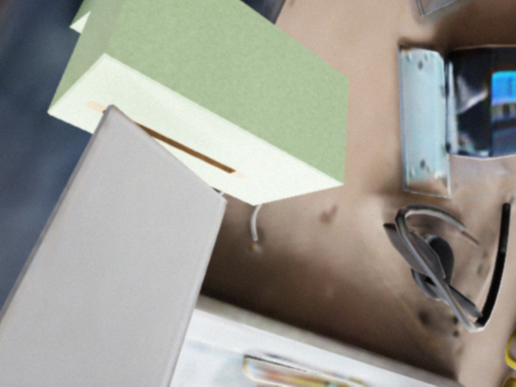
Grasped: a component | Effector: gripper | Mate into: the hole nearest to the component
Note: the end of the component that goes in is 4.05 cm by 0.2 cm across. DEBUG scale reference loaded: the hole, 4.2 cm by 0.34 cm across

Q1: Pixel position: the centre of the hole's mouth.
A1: [174, 143]
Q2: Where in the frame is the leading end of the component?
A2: [175, 155]
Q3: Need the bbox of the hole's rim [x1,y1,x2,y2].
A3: [101, 108, 237, 173]
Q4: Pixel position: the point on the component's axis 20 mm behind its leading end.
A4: [142, 240]
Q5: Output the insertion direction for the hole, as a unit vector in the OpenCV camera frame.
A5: [0.18, -0.86, 0.48]
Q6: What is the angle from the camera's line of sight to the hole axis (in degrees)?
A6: 65 degrees
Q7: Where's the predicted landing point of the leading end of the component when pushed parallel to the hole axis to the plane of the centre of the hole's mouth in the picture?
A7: [185, 116]
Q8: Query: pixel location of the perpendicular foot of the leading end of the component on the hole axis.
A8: [165, 179]
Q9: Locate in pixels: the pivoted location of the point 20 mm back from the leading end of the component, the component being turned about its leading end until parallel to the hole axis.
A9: [153, 243]
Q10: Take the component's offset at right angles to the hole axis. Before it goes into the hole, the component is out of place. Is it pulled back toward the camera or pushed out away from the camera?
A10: Pulled back
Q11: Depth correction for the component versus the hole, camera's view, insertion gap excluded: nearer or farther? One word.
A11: farther
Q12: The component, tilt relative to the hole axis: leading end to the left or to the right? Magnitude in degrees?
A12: Right, 7 degrees
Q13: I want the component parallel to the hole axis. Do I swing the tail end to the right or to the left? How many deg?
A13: Right, 7 degrees
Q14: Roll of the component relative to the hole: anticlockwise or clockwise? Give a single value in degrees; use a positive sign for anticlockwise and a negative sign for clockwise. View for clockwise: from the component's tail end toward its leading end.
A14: -14
